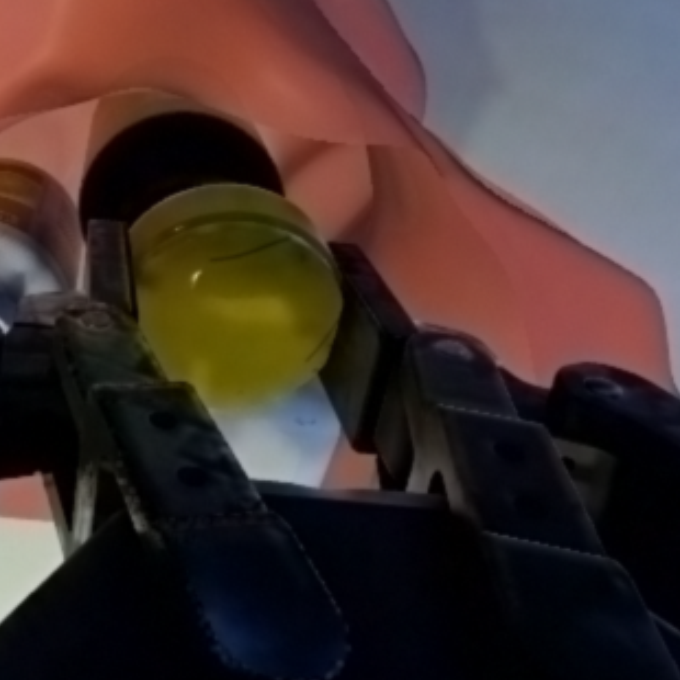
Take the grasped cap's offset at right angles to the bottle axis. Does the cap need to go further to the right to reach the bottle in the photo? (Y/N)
N
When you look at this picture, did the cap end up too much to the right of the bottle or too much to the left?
right
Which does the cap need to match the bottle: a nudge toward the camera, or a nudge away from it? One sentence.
It needs a nudge away from the camera.
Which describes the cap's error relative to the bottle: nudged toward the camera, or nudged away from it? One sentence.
It's nudged toward the camera.
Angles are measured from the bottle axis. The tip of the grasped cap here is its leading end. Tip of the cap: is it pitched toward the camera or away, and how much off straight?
Toward, 10.5°
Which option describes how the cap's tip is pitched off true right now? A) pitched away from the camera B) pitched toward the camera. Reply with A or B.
B
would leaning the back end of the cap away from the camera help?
no
